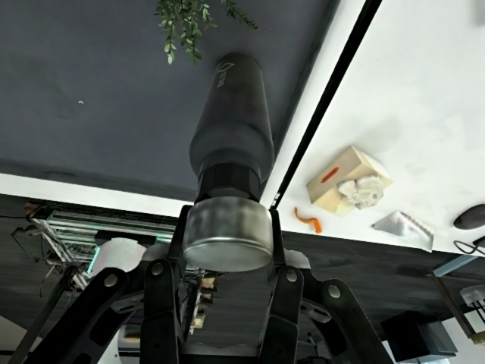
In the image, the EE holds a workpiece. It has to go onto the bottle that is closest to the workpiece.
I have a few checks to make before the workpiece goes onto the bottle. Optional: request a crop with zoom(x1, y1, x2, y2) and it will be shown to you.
zoom(160, 150, 290, 280)
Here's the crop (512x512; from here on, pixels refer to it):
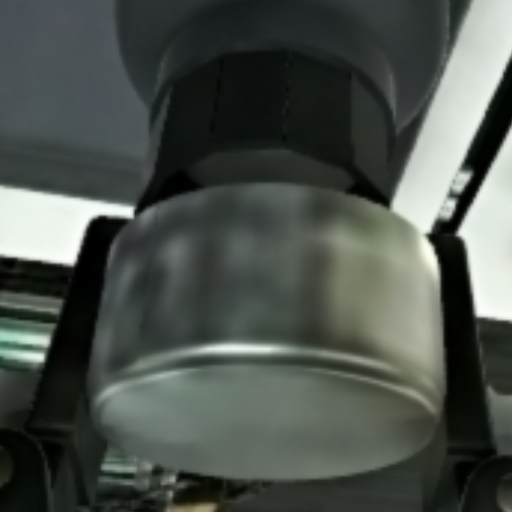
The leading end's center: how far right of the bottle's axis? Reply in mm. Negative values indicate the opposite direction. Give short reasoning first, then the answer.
Leading end at (274, 273), bottle at (264, 232)
Gap along the axis ≈ 12.3 mm
Pushed straight on, it lands at (278, 212)
Its miss has a component of 12.5 px right
Scale that way ≈ 6.01 px/mm
Offset = 12.5 / 6.01 = 2.1 mm
=> 2.1
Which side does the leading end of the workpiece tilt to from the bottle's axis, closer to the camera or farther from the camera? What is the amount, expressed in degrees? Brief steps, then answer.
If it were straight, the workpiece would be seen about 53° from end-on
It's seen about 62° from end-on
Its tail end leans 62 - 53 = 9° farther from the camera, so its leading end points closer to the camera
=> Closer, 9°
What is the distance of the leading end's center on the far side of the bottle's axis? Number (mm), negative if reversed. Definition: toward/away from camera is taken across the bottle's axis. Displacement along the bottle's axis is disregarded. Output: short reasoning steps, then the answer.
Leading end at (274, 273), bottle at (264, 232)
Gap along the axis ≈ 12.3 mm
Pushed straight on, it lands at (278, 212)
Its miss has a component of 20.8 px closer to the camera
Scale that way ≈ 3.92 px/mm
Offset = 20.8 / 3.92 = 5.3 mm
=> -5.3
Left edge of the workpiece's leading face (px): (110, 266)
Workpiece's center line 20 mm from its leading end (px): (268, 402)
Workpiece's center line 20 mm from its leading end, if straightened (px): (267, 392)
